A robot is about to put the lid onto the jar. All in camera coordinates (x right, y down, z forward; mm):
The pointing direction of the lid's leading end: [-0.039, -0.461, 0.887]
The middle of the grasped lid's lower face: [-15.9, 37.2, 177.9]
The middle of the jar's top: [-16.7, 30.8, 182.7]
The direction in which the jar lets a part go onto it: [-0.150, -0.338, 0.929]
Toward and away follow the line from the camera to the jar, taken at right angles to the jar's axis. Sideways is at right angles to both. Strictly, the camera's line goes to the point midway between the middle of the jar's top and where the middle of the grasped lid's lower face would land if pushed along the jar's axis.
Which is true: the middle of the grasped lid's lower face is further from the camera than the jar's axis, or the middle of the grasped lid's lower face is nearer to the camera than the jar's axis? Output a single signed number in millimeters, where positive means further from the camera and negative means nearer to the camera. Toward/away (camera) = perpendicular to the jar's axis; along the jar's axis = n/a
4
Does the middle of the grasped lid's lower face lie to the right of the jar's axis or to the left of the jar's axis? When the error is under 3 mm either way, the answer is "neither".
neither
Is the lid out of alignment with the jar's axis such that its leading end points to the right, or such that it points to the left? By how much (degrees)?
7 degrees right
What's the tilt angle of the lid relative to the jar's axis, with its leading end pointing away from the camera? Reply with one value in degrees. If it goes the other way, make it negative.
-7
